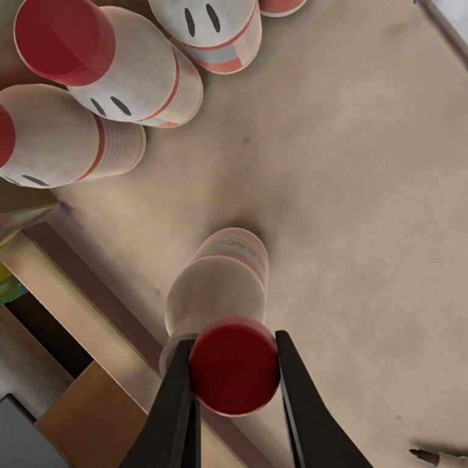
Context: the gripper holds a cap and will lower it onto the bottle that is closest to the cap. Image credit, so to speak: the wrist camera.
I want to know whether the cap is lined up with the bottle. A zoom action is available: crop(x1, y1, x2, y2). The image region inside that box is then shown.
crop(140, 238, 370, 468)
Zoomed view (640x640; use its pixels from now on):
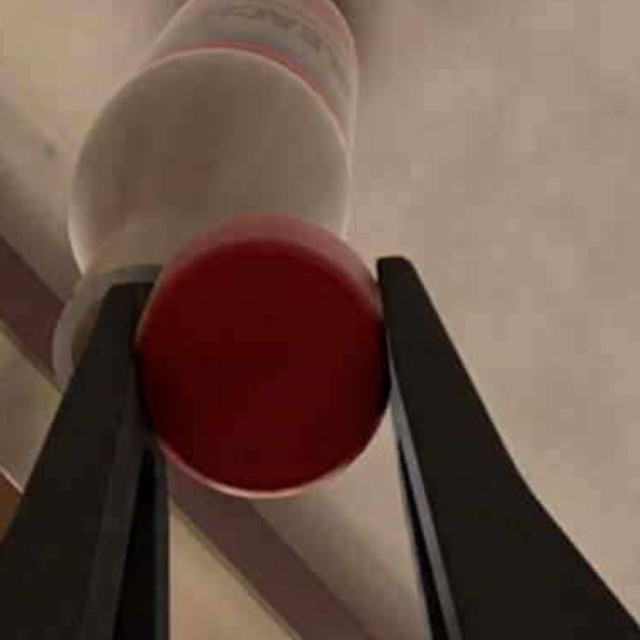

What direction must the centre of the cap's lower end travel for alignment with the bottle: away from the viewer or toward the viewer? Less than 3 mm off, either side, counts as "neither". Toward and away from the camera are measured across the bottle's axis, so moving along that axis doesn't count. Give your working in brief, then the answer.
Leading end at (266, 333), bottle at (149, 358)
Gap along the axis ≈ 4.5 mm
Pushed straight on, it lands at (270, 316)
Its miss has a component of 74.3 px toward the viewer
Scale that way ≈ 8.77 px/mm
Offset = 74.3 / 8.77 = 8.5 mm
Answer: away

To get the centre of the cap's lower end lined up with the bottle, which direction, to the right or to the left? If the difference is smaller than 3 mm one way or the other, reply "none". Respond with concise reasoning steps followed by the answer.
Leading end at (266, 333), bottle at (149, 358)
Gap along the axis ≈ 4.5 mm
Pushed straight on, it lands at (270, 316)
Its miss has a component of 104.1 px to the right
Scale that way ≈ 9.37 px/mm
Offset = 104.1 / 9.37 = 11.1 mm
Answer: left

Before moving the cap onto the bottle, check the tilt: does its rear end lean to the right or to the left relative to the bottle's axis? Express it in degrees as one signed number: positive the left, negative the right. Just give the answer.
0

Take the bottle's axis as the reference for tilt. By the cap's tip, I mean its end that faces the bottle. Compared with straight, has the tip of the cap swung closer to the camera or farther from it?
farther

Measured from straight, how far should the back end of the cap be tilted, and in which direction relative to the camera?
10°, away from the camera

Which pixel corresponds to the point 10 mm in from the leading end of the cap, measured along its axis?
(263, 359)

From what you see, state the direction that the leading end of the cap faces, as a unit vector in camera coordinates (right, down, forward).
[0.04, 0.00, 1.00]

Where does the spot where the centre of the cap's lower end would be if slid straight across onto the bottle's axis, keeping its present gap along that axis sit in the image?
(142, 376)

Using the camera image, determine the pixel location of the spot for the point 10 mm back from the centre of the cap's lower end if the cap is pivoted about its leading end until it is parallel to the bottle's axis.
(258, 376)
